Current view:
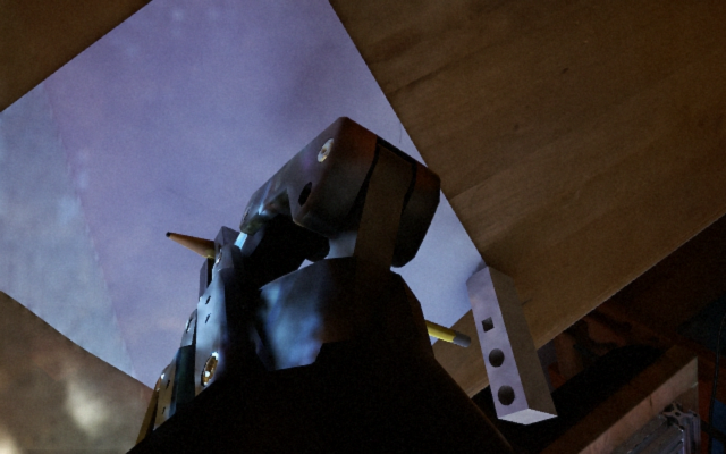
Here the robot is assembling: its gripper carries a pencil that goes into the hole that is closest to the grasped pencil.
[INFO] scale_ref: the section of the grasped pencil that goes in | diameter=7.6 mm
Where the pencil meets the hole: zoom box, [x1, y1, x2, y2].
[420, 300, 550, 430]
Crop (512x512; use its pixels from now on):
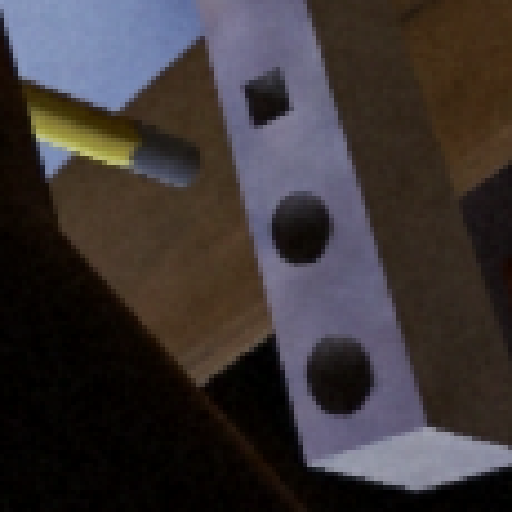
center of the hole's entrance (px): [300, 227]
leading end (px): [185, 164]
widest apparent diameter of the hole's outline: 74 px
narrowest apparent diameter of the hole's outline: 61 px
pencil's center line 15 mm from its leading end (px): [119, 140]
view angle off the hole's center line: 38 deg
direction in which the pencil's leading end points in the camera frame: [0.79, 0.38, 0.49]
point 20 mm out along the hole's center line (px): [221, 200]
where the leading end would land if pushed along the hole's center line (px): [317, 210]
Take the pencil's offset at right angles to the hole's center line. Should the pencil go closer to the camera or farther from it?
Farther
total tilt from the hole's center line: 1 deg
